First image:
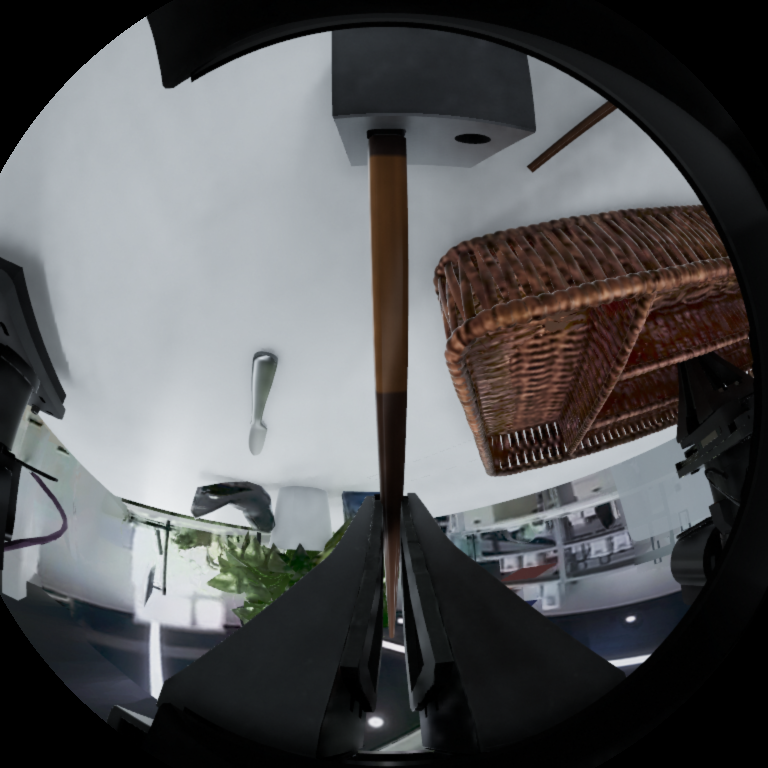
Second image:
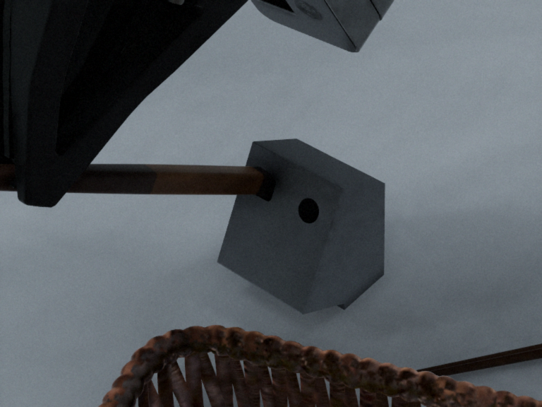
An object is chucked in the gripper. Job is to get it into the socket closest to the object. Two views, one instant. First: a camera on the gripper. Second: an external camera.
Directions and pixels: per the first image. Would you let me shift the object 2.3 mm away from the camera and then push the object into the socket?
Not yet. Swing the object's back end 4 deg away from the camera, pivoting on its leading end. Roll it 5 deg counterclockwise, as seen from its back end. Then make that move, and slide it straight in.
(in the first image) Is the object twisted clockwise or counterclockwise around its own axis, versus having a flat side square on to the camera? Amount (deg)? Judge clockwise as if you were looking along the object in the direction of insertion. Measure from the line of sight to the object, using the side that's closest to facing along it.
clockwise, 7 deg
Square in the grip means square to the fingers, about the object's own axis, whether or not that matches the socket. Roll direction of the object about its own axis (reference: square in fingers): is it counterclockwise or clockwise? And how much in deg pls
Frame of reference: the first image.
clockwise, 6 deg
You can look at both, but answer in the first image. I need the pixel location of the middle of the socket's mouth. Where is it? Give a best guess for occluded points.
(386, 134)
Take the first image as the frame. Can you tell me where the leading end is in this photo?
(386, 138)
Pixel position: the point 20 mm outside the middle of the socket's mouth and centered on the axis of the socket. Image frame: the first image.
(389, 218)
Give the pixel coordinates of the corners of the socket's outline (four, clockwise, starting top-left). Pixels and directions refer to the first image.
(366, 129), (407, 128), (403, 139), (367, 140)
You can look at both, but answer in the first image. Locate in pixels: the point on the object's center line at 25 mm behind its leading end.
(388, 249)
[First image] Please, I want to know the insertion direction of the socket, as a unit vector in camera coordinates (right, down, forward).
[-0.03, -0.88, -0.48]
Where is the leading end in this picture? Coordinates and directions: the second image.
(262, 180)
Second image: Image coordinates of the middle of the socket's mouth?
(264, 186)
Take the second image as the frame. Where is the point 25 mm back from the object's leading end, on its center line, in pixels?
(214, 180)
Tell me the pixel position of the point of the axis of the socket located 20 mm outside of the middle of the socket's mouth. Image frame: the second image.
(225, 191)
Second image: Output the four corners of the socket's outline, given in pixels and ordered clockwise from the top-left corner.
(258, 170), (277, 180), (270, 203), (251, 192)
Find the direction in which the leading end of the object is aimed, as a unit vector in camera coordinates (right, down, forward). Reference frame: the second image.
[0.60, -0.01, 0.80]
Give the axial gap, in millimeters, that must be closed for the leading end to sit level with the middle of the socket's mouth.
1.8 mm
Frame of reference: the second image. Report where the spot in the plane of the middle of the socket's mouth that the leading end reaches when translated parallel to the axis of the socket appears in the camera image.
(266, 180)
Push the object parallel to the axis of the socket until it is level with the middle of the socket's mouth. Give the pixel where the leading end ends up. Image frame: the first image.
(385, 131)
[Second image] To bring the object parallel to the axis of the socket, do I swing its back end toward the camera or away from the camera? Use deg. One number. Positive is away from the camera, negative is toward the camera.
1
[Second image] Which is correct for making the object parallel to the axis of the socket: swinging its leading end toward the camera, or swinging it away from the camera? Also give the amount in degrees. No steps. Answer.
toward, 1 deg
